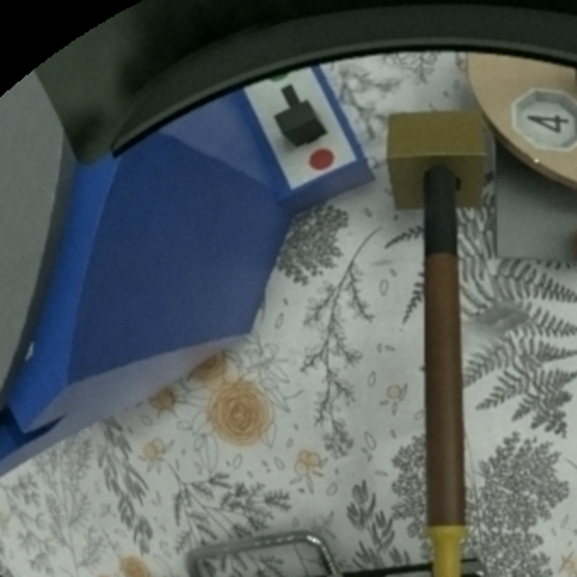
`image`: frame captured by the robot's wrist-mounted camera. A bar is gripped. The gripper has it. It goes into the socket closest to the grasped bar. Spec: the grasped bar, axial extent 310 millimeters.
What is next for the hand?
Move the bar 10.4 mm away from the camera. Then guide it straight in.
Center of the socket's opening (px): (441, 184)
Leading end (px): (439, 171)
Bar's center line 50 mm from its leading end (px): (441, 262)
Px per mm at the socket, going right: 2.5
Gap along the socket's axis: 2.3 mm
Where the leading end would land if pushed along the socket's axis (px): (439, 168)
